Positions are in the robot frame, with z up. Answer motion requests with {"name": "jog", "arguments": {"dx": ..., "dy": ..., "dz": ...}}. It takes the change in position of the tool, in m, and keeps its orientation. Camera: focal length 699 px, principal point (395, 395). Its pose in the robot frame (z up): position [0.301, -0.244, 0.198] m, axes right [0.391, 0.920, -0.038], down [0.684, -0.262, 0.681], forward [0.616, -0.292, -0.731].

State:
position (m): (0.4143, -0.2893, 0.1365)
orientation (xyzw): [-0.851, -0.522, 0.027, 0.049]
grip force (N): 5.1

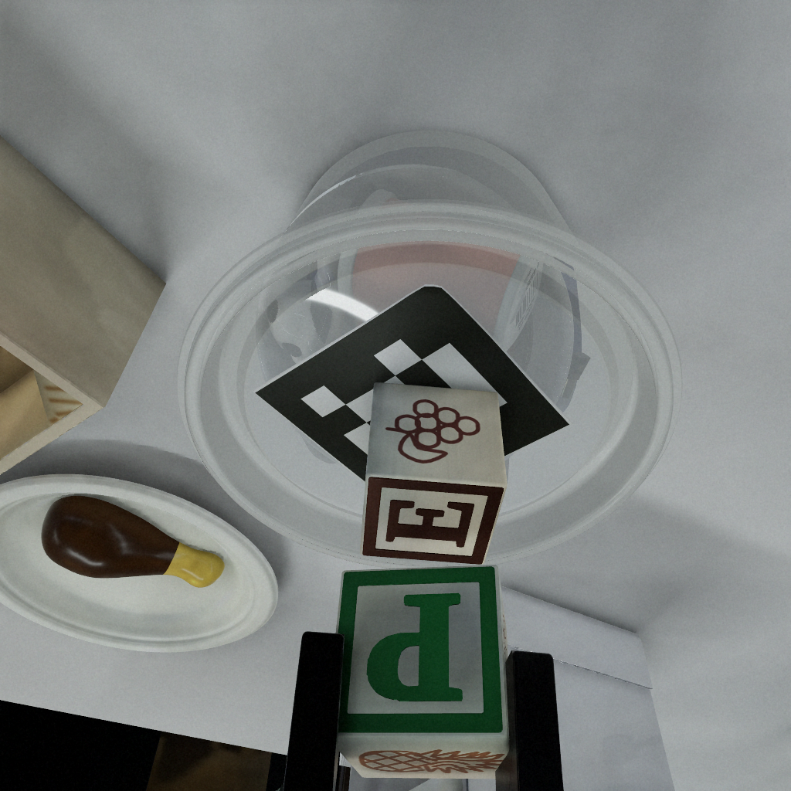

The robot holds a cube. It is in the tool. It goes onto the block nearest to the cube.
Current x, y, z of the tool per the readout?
(0.4143, -0.2893, 0.1365)
